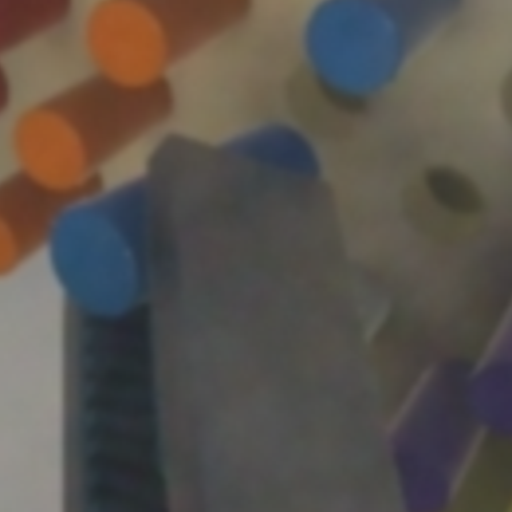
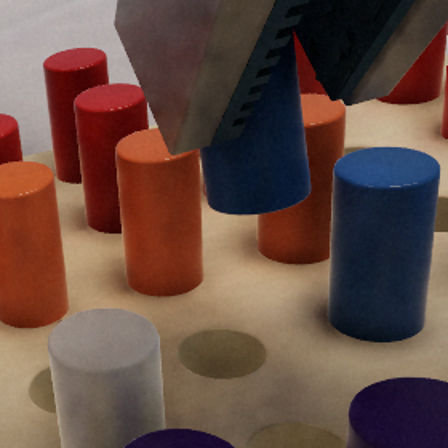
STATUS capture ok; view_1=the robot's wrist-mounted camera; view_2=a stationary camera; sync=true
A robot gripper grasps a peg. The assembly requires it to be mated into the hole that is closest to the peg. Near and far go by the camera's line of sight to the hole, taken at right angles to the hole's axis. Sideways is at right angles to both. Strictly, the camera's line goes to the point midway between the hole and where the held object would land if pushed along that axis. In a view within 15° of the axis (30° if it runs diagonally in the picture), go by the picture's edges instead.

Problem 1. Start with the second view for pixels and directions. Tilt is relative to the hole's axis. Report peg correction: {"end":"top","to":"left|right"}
{"end":"top","to":"right"}

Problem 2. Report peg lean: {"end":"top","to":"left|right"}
{"end":"top","to":"left"}

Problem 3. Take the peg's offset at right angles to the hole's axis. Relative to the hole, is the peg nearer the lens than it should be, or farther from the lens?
Nearer

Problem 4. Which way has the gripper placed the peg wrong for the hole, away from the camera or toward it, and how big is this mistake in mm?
Toward the camera, 2 mm.

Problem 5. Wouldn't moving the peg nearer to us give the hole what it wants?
No

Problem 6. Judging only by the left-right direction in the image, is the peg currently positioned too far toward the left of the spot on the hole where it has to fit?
No

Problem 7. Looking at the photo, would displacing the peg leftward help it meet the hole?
Yes

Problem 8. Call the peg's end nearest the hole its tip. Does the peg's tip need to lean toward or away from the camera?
It needs to lean away from the camera.
